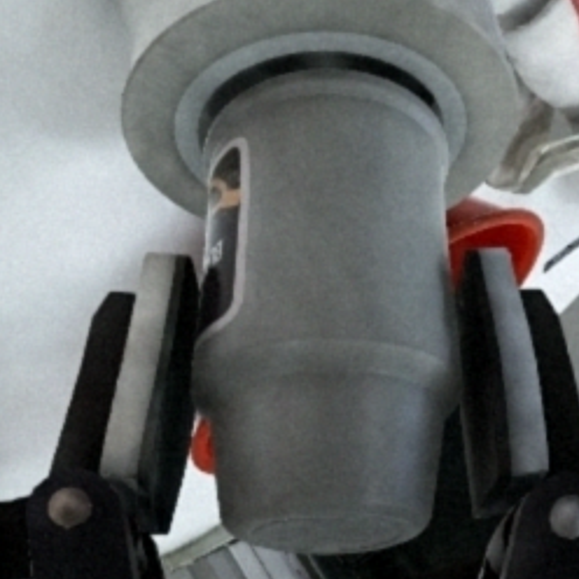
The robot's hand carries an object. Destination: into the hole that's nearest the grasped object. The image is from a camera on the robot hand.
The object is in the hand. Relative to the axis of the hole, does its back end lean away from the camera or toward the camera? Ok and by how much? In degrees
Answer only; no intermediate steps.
Toward, 6 deg

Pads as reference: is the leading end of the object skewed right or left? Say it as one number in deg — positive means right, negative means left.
-1

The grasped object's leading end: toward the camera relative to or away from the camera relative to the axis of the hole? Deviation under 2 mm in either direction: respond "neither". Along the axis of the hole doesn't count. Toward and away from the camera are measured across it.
Away

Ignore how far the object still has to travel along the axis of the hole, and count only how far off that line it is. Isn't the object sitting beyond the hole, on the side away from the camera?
Yes

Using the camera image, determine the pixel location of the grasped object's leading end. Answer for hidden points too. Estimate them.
(325, 157)

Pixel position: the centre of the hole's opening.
(321, 140)

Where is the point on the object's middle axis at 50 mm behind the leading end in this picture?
(330, 402)

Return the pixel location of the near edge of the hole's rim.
(317, 49)

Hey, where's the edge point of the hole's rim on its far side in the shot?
(323, 209)

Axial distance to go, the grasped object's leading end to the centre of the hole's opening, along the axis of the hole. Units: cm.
0.22 cm

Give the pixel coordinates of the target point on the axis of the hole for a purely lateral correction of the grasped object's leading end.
(321, 149)

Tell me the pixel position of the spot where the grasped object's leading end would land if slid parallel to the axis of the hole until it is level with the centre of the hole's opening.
(325, 148)
